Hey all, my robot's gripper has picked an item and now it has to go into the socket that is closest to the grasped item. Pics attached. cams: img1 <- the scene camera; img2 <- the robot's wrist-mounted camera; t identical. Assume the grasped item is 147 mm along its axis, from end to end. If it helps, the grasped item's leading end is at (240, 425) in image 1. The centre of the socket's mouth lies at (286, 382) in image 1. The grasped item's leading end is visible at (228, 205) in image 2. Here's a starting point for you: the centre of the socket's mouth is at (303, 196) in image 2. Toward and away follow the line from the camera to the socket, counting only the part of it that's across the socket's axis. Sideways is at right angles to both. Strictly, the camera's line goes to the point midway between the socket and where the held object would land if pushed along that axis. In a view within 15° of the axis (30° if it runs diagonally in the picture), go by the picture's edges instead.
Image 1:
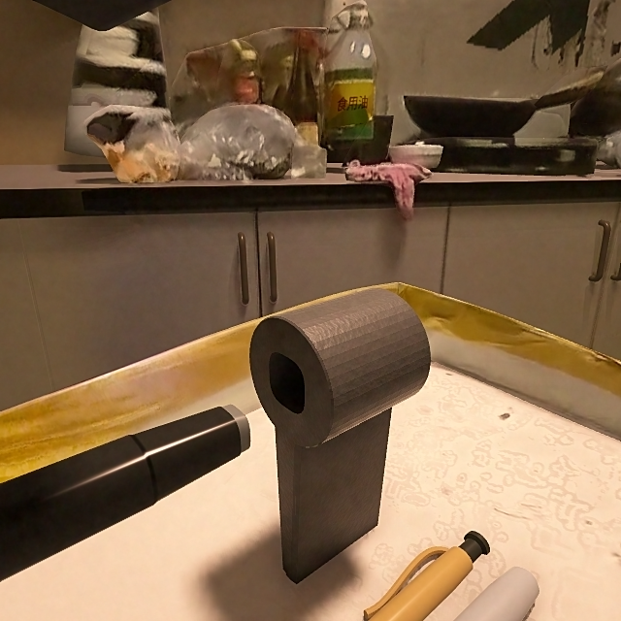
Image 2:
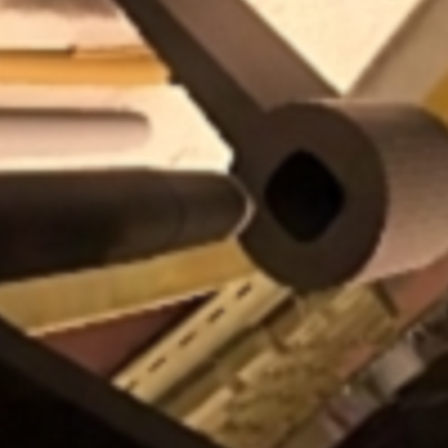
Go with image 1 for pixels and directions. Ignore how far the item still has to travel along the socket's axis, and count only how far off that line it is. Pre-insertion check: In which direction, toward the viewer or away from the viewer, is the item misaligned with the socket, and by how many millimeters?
Toward the viewer, 1 mm
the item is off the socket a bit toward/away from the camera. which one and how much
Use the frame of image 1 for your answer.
toward, 1 mm
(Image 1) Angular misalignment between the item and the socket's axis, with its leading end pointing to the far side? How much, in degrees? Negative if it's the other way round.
-1
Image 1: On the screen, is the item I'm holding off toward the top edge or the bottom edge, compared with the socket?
bottom
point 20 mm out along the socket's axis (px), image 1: (224, 407)
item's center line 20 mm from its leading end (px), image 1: (165, 458)
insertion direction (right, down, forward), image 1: [0.77, -0.22, 0.60]
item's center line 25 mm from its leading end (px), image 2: (148, 213)
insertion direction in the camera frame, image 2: [0.58, 0.07, 0.81]
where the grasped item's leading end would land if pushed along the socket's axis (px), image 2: (278, 198)
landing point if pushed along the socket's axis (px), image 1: (296, 401)
